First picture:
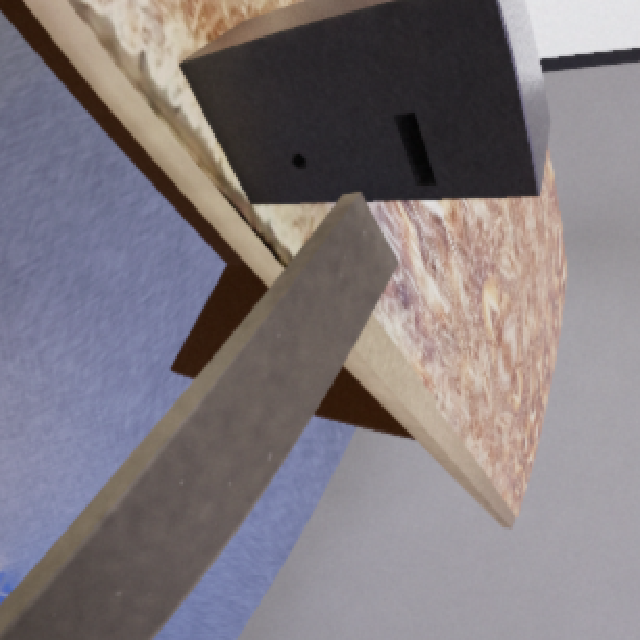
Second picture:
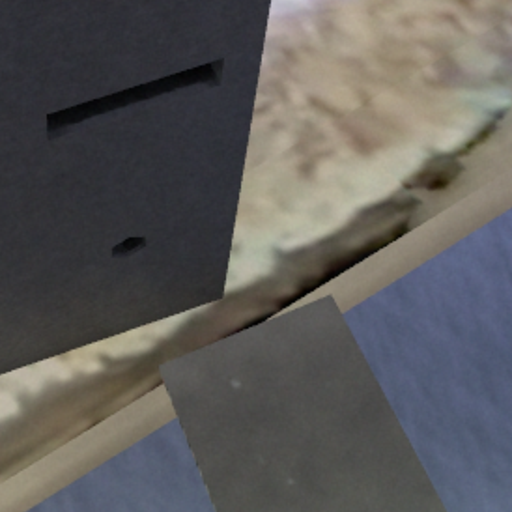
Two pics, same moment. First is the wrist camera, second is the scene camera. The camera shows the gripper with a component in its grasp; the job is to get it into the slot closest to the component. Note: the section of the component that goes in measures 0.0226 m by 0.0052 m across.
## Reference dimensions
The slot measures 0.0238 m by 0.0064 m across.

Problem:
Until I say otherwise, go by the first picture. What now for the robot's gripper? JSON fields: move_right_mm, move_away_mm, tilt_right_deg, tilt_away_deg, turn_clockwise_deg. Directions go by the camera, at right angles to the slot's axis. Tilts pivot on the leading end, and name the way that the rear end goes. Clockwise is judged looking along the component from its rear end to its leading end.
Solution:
{"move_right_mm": 0.1, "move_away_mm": -0.1, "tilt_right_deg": 1, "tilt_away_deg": -2, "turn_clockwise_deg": 8}

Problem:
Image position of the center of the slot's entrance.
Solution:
(415, 150)

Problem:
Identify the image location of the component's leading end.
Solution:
(371, 229)

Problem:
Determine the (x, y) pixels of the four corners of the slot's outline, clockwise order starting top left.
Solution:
(393, 115), (414, 112), (436, 184), (416, 185)

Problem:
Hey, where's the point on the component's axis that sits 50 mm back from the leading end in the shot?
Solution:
(254, 406)

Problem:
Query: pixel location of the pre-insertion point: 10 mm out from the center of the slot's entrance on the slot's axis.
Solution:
(405, 170)

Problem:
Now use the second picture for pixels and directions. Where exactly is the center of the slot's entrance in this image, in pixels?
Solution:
(135, 99)

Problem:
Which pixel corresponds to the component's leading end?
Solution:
(245, 336)

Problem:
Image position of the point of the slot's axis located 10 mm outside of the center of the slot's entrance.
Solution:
(165, 163)

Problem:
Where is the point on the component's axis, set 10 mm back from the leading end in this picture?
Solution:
(281, 414)

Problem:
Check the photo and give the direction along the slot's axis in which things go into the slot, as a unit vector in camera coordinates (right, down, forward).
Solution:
[-0.33, -0.79, 0.51]

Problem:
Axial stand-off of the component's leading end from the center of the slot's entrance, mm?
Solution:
35 mm

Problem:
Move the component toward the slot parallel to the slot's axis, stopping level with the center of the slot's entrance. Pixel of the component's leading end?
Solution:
(135, 99)

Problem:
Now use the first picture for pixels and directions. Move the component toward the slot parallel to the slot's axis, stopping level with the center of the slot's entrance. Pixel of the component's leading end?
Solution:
(415, 151)
